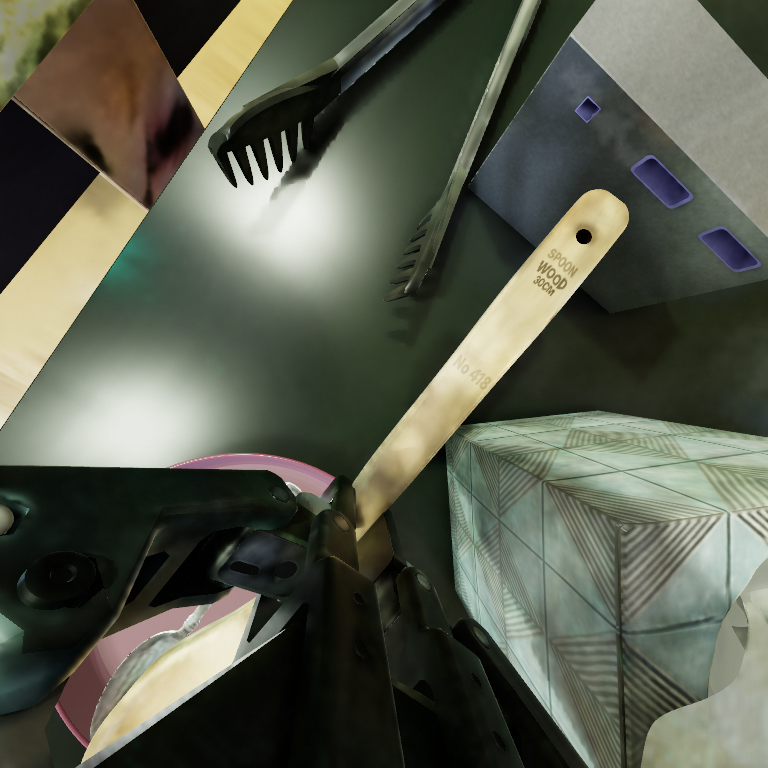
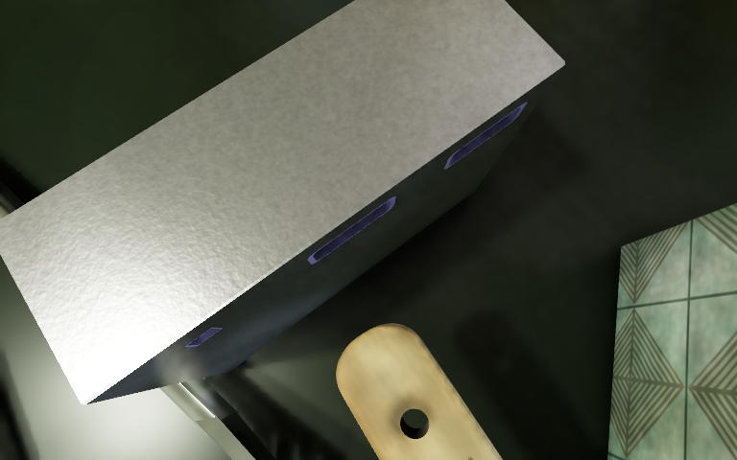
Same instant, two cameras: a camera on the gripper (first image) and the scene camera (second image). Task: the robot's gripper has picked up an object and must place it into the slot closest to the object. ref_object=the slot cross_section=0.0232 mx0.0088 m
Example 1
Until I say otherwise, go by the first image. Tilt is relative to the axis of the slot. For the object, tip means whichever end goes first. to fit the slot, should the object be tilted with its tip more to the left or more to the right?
left
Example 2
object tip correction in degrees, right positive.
-3
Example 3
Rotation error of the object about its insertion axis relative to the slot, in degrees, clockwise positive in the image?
-10
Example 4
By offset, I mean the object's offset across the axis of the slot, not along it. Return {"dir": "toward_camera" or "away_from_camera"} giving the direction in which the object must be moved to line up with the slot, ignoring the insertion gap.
{"dir": "away_from_camera"}
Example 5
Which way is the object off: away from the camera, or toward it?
toward
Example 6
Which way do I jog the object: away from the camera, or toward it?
away
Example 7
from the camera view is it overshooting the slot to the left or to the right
to the left
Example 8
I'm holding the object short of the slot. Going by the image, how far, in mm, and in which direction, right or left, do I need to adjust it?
12 mm, right
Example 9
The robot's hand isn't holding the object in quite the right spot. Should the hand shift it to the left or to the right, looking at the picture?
It should shift it to the right.
